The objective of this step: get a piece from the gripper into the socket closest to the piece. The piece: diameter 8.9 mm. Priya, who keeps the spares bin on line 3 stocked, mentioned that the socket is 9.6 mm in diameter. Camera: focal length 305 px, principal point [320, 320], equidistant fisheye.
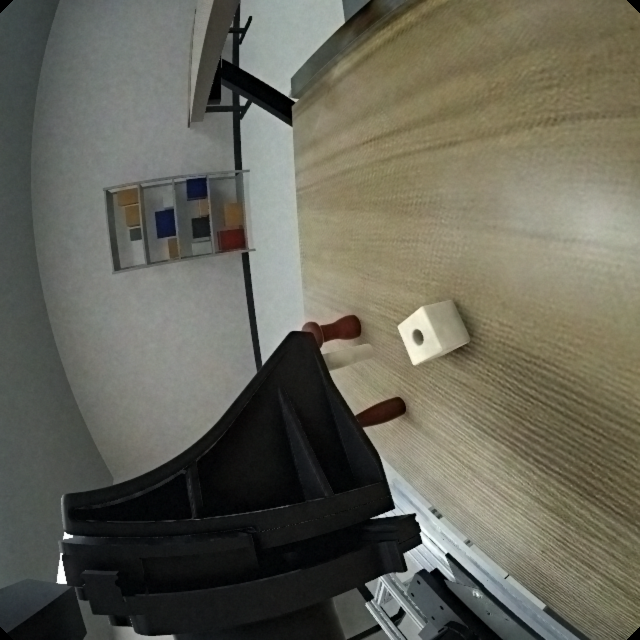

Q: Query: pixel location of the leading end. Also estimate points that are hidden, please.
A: [368, 351]
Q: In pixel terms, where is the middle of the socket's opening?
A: [417, 337]
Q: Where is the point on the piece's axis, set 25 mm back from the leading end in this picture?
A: [333, 360]
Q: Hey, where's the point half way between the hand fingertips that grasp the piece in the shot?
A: [295, 338]
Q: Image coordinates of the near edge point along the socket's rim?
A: [422, 336]
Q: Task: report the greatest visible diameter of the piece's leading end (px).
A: 16 px
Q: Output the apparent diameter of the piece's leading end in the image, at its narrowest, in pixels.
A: 11 px
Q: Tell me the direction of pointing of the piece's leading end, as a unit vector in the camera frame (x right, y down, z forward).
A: [0.79, -0.12, 0.60]
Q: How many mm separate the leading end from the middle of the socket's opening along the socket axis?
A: 36 mm
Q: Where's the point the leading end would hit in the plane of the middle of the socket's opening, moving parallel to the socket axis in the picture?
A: [417, 337]
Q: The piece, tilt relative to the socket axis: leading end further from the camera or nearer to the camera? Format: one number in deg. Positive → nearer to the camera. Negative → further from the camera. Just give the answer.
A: -14
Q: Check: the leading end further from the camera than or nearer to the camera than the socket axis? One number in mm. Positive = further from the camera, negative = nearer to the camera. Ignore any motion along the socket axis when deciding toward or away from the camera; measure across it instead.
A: 0
